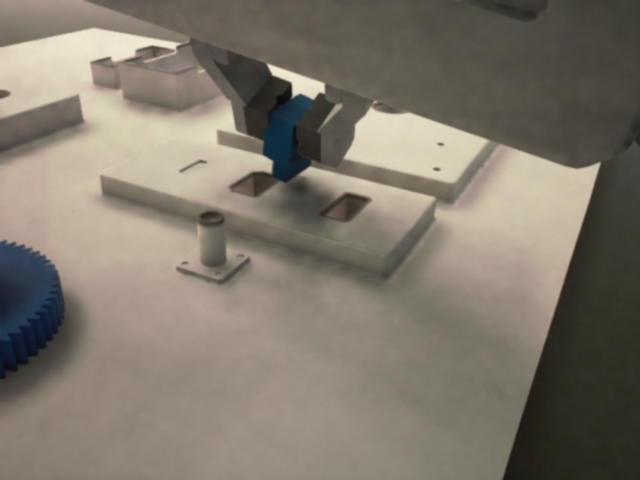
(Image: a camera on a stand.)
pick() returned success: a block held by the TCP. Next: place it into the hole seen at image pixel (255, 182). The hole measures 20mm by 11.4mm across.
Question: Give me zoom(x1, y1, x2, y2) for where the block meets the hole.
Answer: zoom(220, 70, 420, 270)
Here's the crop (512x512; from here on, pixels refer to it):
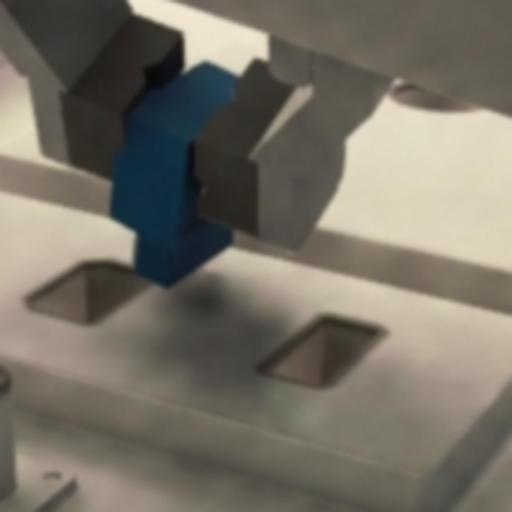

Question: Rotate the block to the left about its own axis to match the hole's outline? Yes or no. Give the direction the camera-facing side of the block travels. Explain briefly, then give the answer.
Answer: Across its bottom, its midline runs from (157, 245) to (200, 267)
Matched to the hole, that would run from (155, 247) to (202, 266)
So it's rolled about 7° to the left
=> No

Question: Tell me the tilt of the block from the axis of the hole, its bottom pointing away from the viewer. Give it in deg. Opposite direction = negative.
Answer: 10

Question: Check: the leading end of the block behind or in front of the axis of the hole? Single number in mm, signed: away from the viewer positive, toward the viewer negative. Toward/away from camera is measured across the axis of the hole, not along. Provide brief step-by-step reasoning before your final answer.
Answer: Bottom at (178, 256), hole at (91, 288)
Gap along the axis ≈ 3.6 mm
Pushed straight in, it lands at (178, 279)
Its miss has a component of 11.4 px away from the viewer
Scale that way ≈ 2.78 px/mm
Offset = 11.4 / 2.78 = 4.1 mm
=> 4.1

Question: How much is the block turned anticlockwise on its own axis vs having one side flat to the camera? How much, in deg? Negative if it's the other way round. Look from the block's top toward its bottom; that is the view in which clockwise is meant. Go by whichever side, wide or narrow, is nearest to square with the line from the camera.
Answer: -32

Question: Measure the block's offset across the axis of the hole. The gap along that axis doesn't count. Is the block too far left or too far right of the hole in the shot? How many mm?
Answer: Right, 12.7 mm

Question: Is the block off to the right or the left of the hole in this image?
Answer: The right

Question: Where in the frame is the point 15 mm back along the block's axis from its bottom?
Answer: (189, 168)

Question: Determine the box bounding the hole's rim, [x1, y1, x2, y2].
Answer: [31, 261, 155, 321]

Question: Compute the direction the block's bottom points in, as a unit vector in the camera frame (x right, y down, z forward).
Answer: [-0.13, 0.77, 0.63]

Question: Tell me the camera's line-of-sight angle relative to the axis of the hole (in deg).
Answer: 66°

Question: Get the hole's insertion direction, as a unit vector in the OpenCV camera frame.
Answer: [-0.05, 0.87, 0.49]

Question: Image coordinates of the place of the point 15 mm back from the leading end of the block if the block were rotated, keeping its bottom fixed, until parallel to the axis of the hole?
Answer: (181, 159)
